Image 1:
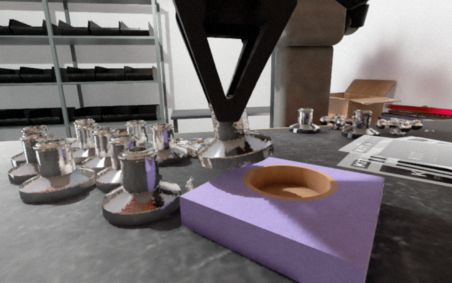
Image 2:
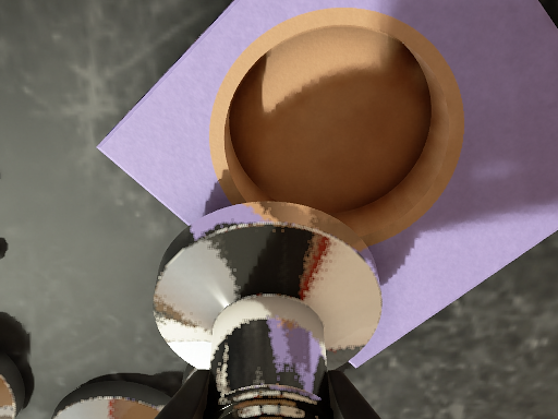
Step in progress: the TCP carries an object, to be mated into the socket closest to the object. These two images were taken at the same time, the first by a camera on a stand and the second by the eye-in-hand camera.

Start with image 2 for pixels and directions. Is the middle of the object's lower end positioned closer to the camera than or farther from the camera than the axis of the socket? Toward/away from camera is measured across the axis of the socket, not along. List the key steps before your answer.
Image 2: leading end at (268, 291), socket at (336, 143)
Image 1: leading end at (235, 154), socket at (287, 178)
Let g be the gap along the axis, d the offset away from image 2's camera, and s the offset to the right in image 2
s ≈ -21.5 mm
In image 2 it looks 30.4 mm out along the axis: 0.35 g + 0.91 d + 0.21 s = 30.4
In image 1 it looks 15.2 mm out along the axis: 0.93 g - 0.2 d - 0.32 s = 15.2
Solving: g = 15.9 mm, d = 32.3 mm
Final answer: Farther

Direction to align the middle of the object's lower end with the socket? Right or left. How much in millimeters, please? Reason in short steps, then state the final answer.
Leading end at (268, 291), socket at (336, 143)
Gap along the axis ≈ 15.9 mm
Pushed straight in, it lands at (268, 258)
Its miss has a component of 79.6 px left
Scale that way ≈ 3.7 px/mm
Offset = 79.6 / 3.7 = 21.5 mm
Final answer: 21.5 mm right

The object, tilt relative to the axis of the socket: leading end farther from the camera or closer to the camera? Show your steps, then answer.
If it were straight, the object would be seen about 36° from end-on
It's seen about 44° from end-on
Its tail end leans 44 - 36 = 8° farther from the camera, so its leading end points closer to the camera
Final answer: Closer

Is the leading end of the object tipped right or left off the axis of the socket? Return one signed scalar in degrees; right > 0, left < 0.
+1

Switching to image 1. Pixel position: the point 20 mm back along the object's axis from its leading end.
(231, 128)

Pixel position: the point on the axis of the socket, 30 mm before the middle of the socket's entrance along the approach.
(289, 138)

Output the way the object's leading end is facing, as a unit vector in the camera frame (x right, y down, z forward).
[0.17, 0.95, 0.26]

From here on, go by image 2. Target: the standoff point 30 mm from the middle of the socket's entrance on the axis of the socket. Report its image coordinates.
(352, 192)

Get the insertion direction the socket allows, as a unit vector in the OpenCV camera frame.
[-0.01, -0.45, 0.89]

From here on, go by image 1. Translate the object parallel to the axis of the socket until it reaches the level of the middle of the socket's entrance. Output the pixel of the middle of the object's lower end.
(235, 173)
